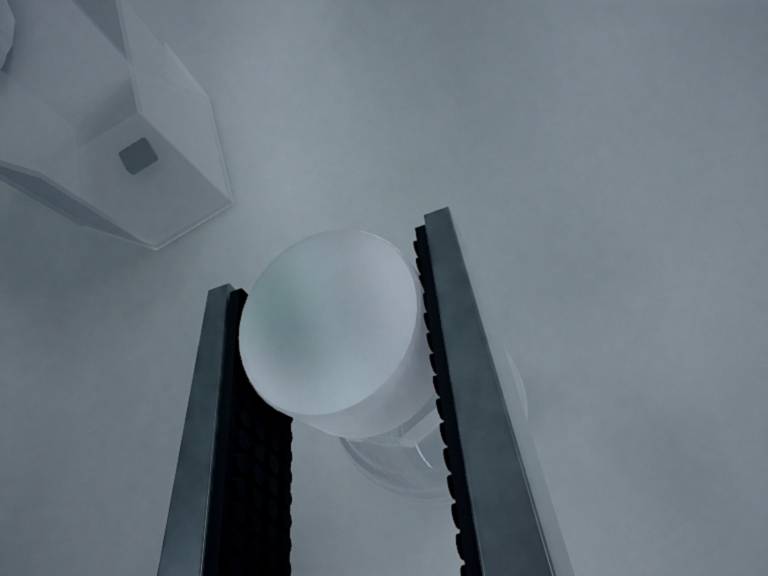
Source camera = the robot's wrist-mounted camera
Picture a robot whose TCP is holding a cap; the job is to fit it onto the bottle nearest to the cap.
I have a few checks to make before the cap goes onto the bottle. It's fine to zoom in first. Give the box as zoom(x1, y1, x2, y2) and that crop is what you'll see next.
zoom(190, 220, 520, 550)
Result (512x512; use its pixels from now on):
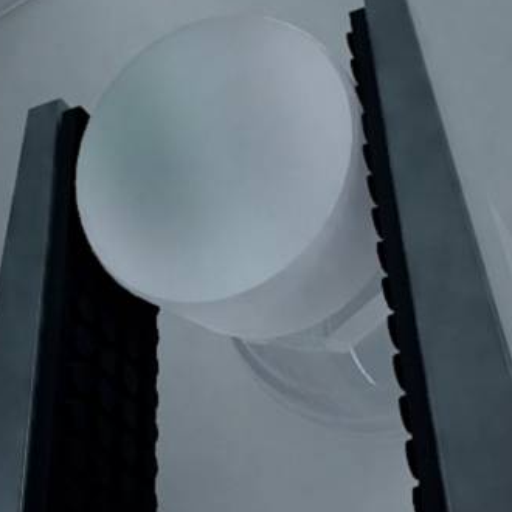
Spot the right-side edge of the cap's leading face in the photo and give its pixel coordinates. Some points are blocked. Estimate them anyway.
(405, 190)
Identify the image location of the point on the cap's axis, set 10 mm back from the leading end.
(240, 176)
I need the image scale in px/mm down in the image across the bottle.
8.1
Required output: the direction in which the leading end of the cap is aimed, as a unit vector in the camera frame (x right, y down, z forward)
[0.35, 0.38, 0.86]
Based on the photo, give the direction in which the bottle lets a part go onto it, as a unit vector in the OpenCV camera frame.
[0.16, 0.25, 0.96]
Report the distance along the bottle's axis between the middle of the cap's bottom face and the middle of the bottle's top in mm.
Unclear from nearly end-on: probably 0 to 9 mm. A side view would help.
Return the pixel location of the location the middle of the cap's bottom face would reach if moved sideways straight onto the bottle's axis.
(288, 235)
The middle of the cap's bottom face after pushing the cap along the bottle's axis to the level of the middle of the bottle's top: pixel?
(281, 209)
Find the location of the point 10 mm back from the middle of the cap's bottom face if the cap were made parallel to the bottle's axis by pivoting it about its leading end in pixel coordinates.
(257, 188)
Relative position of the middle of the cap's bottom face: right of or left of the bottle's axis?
Left
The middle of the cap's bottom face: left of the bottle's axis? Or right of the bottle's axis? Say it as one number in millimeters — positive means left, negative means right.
1.8
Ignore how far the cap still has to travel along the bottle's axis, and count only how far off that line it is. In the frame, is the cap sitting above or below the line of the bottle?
Above
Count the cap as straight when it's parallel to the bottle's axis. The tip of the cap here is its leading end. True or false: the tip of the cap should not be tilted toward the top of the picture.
False
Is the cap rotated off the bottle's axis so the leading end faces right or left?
Right
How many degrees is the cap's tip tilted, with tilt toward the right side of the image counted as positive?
11°
